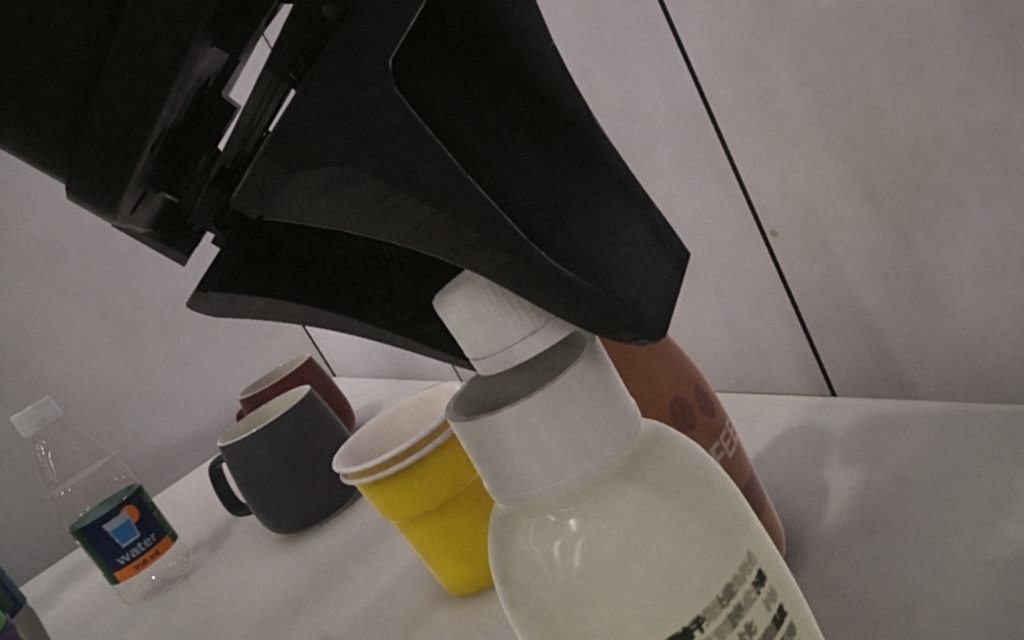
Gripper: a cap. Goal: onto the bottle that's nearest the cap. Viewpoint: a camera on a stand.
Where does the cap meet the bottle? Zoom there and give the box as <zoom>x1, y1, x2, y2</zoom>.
<zoom>290, 130, 700, 540</zoom>
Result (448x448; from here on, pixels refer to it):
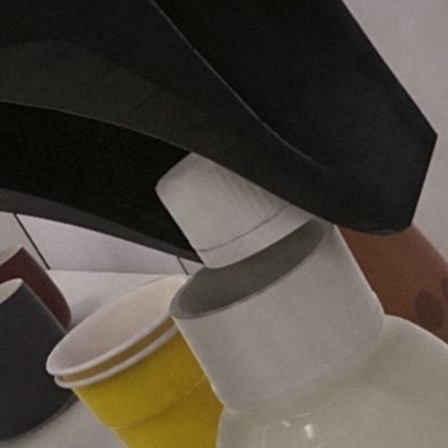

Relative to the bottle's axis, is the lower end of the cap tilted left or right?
right

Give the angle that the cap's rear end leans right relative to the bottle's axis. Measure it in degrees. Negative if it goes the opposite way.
-5.7

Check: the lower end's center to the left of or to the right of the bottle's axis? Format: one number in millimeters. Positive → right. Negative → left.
11.9

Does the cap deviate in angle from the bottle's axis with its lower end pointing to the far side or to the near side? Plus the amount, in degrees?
3.8° to the near side

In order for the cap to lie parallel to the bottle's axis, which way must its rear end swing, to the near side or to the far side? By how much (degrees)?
3.8° to the near side

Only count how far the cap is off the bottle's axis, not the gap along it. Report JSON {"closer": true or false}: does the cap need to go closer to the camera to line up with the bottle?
{"closer": true}

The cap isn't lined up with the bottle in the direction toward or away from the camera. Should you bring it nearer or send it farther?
Nearer
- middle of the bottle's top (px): (250, 264)
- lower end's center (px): (291, 204)
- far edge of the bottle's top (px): (241, 241)
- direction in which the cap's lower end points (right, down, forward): [0.57, 0.81, 0.16]
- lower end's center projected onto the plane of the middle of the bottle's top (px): (302, 223)
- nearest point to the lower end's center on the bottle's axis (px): (239, 245)
